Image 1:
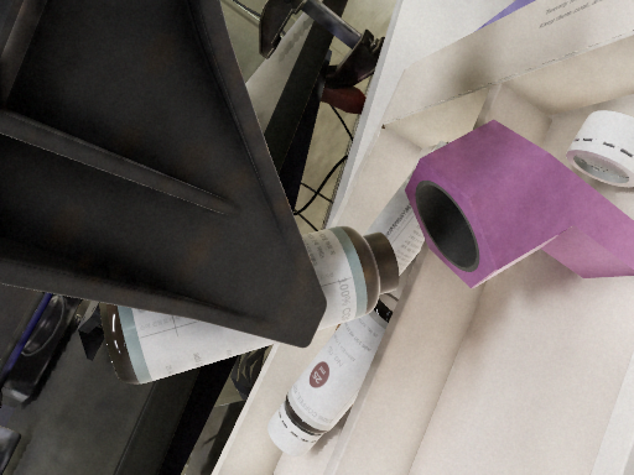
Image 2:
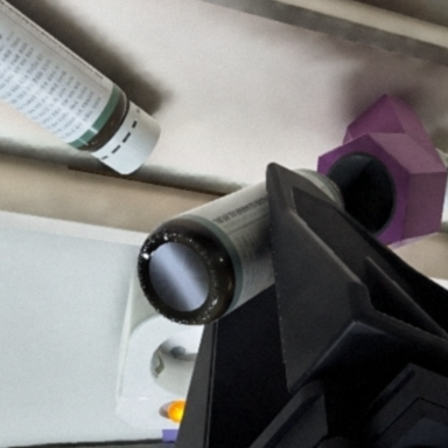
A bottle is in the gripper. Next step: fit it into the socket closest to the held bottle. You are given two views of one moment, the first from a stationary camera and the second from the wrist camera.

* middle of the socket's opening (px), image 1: [445, 226]
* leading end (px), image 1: [385, 261]
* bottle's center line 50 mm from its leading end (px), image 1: [197, 313]
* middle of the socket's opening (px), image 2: [358, 196]
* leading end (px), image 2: [319, 202]
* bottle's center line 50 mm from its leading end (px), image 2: [227, 251]
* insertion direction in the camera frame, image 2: [0.58, -0.08, 0.81]
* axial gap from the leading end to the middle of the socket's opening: 20 mm
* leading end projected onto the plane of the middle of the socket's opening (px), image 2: [357, 199]
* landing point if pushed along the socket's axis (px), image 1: [446, 226]
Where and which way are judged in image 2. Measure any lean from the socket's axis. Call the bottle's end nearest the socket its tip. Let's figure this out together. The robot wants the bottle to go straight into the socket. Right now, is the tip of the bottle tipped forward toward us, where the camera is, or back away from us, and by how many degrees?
Back away from us, 9.6 degrees.
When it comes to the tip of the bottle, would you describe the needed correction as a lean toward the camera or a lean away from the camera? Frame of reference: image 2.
Toward
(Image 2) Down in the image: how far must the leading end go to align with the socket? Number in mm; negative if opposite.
-1
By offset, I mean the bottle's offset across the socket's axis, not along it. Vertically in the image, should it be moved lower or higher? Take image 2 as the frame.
Higher
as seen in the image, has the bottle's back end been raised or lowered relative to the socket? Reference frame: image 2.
it's been lowered.
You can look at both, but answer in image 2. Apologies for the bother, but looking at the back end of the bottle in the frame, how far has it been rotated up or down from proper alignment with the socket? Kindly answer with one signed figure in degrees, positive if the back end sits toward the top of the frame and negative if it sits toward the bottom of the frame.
-10.3°
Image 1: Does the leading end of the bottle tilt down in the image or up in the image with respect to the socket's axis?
down
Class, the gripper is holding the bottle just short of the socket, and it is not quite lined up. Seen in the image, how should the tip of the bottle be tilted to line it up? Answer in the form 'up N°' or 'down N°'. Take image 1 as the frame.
up 12.9°
